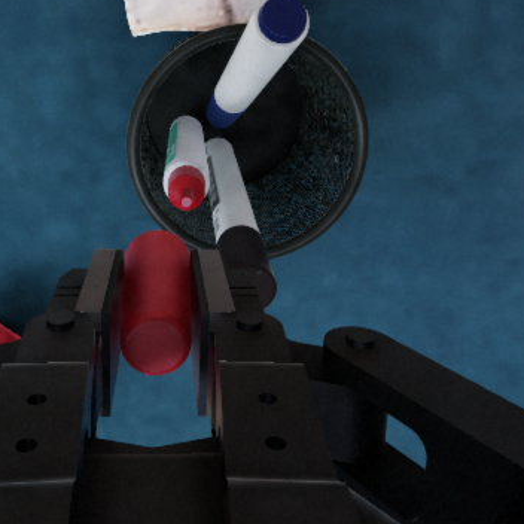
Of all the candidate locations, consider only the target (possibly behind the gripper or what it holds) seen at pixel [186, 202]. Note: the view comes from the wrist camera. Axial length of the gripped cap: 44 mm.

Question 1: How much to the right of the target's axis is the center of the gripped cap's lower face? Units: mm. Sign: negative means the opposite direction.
-9.3

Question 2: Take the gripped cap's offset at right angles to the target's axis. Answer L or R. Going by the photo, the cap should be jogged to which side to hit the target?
R

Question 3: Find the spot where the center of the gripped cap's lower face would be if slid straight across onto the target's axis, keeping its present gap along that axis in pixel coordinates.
[191, 238]

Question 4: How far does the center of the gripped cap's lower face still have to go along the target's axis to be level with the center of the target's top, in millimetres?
33.0 mm

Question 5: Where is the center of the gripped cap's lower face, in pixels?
[157, 260]

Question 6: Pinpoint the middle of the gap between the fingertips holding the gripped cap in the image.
[156, 298]

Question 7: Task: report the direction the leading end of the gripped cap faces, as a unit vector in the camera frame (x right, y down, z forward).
[-0.04, -0.26, 0.97]

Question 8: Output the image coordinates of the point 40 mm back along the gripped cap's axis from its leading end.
[156, 337]

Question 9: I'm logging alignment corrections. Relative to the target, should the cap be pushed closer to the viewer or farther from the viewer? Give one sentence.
It should be pushed closer to the viewer.

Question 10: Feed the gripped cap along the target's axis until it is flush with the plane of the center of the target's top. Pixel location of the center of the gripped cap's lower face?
[158, 221]
